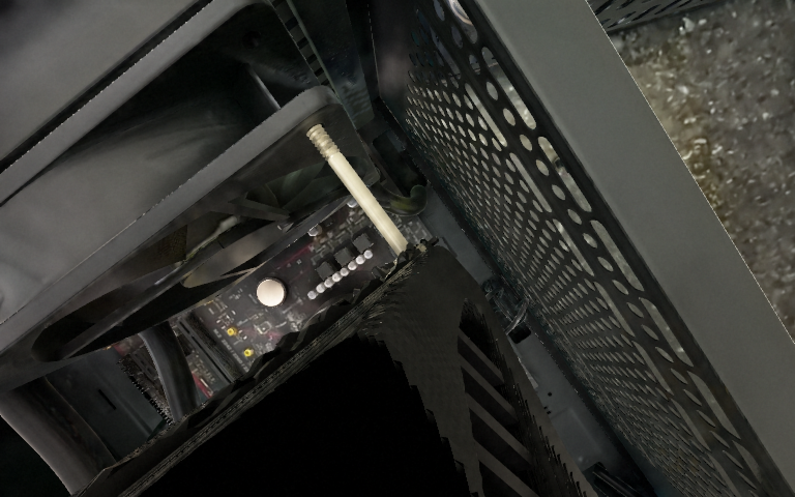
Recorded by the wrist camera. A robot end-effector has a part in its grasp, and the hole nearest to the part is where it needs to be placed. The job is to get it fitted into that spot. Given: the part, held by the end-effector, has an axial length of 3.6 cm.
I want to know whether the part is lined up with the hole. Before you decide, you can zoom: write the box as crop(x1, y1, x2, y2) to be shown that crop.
crop(220, 60, 410, 250)
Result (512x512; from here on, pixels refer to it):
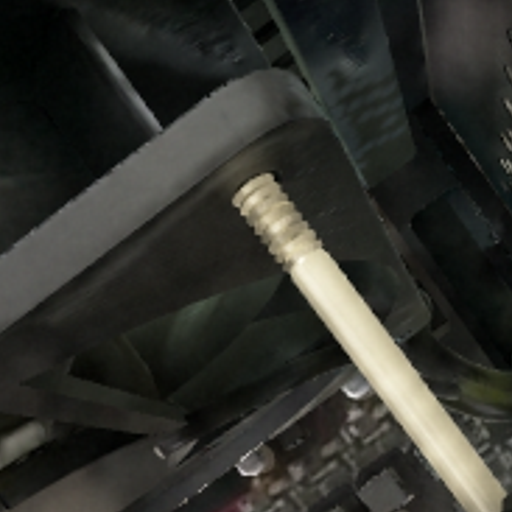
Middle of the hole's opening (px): (258, 189)
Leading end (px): (249, 184)
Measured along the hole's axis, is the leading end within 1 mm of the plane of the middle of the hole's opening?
Yes
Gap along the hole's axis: 0.4 mm
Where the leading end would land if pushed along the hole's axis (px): (245, 179)
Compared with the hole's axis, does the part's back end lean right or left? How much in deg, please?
Right, 1°
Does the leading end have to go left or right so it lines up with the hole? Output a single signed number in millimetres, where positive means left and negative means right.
-0.3
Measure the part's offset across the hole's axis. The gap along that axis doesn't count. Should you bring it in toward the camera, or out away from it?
Out away from it
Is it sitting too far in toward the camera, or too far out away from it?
Too far in toward the camera
